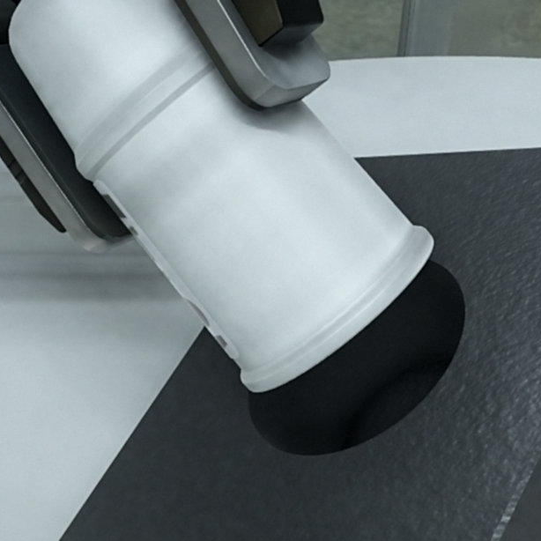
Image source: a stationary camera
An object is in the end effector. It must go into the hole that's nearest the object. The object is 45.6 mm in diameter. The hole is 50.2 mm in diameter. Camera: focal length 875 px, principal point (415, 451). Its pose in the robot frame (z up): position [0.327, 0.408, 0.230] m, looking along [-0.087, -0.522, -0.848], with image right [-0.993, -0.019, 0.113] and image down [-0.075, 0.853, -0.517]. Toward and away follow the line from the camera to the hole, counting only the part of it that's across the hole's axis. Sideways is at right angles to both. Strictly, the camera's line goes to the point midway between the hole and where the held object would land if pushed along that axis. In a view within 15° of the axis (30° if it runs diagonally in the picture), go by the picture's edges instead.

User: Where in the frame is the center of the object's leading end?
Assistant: (340, 313)

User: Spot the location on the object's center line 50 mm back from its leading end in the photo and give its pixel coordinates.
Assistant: (156, 90)

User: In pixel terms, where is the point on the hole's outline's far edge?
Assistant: (307, 295)

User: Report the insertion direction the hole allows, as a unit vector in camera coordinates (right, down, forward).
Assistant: [0.46, 0.53, 0.71]

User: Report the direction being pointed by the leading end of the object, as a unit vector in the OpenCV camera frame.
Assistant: [0.60, 0.71, 0.37]

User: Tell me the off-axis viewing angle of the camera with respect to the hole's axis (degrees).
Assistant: 52 deg

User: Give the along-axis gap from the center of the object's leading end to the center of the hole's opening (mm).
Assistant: 9.0 mm

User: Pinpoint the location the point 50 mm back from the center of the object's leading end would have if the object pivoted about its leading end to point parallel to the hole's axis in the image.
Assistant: (170, 101)

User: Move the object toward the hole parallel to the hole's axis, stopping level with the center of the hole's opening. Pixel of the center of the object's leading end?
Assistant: (363, 342)

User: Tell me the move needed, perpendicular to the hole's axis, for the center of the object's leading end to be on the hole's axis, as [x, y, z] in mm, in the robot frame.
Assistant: [2.2, 1.0, -1.4]

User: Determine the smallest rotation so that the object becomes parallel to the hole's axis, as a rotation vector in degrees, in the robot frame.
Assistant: [-17, -13, 10]

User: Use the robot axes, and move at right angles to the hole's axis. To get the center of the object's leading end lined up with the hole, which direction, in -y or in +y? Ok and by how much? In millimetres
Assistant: +y, 1.0 mm

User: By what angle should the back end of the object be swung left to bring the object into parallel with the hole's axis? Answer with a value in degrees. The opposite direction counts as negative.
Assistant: -1

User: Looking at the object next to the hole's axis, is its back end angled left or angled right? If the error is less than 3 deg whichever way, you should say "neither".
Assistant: neither

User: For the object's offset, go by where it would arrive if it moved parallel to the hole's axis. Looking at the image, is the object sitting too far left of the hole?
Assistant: No

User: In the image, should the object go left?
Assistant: Yes

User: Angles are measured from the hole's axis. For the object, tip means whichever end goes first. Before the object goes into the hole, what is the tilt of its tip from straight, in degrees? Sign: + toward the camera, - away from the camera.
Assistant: +24°
